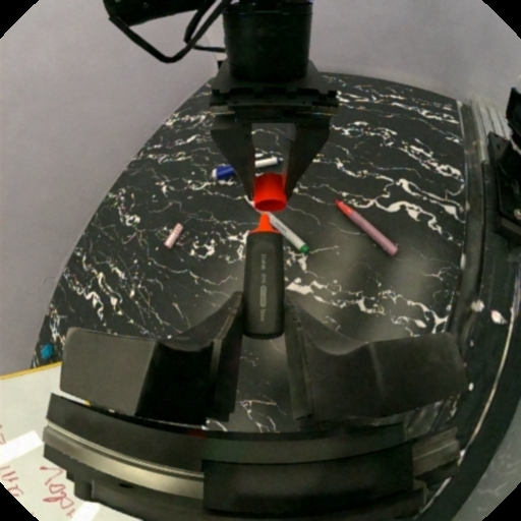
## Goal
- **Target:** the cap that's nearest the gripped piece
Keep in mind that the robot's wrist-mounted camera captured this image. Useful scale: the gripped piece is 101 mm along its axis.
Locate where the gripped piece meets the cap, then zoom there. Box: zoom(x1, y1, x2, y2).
zoom(210, 170, 320, 280)
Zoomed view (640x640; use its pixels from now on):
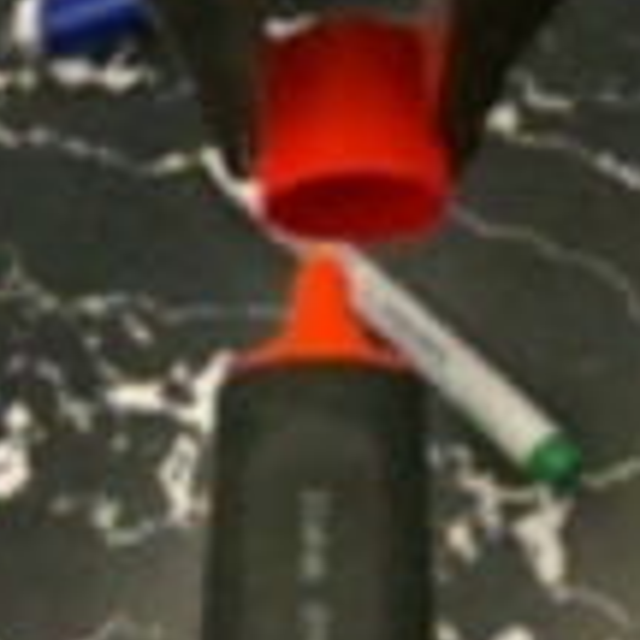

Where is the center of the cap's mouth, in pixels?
(352, 208)

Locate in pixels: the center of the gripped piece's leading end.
(322, 251)

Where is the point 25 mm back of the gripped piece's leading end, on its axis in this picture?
(320, 385)

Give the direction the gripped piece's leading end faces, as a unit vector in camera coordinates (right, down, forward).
[0.02, -0.82, 0.58]

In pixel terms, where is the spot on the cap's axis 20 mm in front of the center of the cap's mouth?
(355, 326)

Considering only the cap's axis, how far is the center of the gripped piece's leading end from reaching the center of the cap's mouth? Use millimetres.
6.0 mm

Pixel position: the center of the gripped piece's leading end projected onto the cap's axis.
(353, 242)

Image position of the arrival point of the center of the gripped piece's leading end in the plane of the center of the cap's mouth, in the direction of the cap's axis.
(322, 217)

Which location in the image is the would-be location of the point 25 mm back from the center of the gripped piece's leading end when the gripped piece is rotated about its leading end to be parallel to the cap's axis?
(323, 404)

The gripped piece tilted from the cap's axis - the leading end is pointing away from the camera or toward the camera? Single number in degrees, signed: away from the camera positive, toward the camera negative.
+10

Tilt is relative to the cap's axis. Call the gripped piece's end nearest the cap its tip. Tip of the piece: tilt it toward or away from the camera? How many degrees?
Toward, 10°

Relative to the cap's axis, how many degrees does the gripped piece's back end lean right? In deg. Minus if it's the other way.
-1
